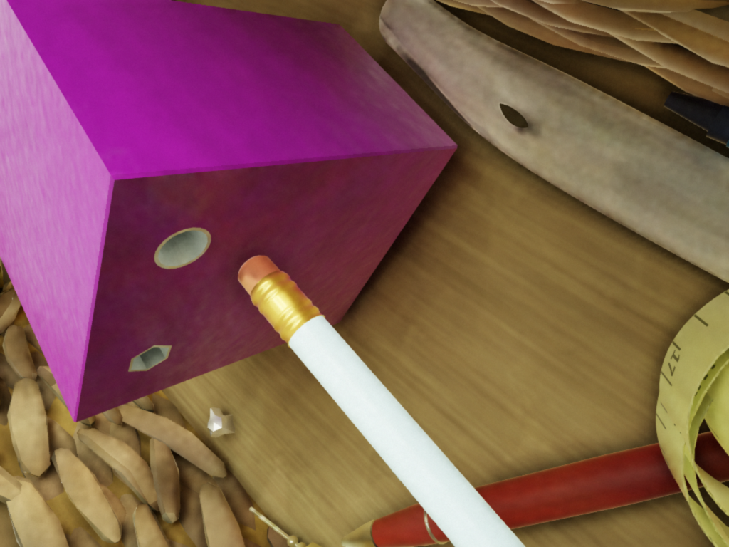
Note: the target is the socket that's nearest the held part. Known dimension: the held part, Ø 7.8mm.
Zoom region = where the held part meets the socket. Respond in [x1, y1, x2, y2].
[150, 140, 410, 400]
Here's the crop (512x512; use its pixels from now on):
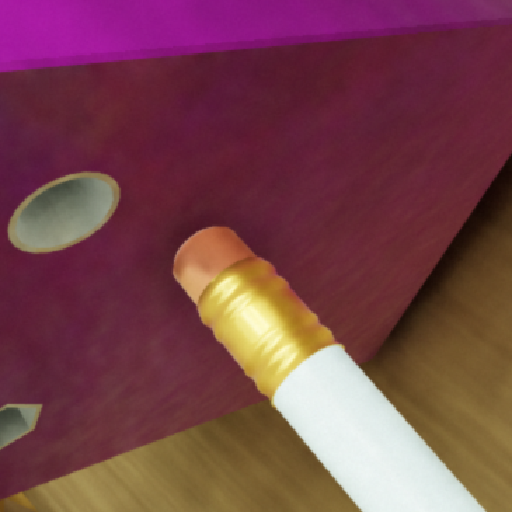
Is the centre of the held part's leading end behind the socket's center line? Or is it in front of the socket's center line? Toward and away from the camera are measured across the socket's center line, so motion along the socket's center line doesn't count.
behind
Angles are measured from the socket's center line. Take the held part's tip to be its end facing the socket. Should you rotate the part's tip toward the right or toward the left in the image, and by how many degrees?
Toward the right, 5.6°
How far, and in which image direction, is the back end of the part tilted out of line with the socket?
5.6° to the right
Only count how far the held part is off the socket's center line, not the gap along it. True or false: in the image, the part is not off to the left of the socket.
True
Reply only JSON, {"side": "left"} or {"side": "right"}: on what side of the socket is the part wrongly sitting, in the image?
{"side": "right"}
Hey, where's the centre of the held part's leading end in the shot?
(199, 248)
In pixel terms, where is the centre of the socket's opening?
(65, 213)
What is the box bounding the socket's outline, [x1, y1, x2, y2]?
[15, 177, 112, 248]
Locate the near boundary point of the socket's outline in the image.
(47, 189)
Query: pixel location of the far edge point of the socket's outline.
(82, 235)
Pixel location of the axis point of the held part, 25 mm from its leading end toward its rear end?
(376, 456)
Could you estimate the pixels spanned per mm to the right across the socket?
12.2
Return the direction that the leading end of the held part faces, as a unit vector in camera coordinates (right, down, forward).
[-0.65, -0.68, 0.33]
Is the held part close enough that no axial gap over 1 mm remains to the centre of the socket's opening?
no
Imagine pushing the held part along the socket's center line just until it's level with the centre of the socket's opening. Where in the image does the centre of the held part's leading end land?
(165, 198)
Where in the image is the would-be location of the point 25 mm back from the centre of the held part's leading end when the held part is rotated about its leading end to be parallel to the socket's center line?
(352, 474)
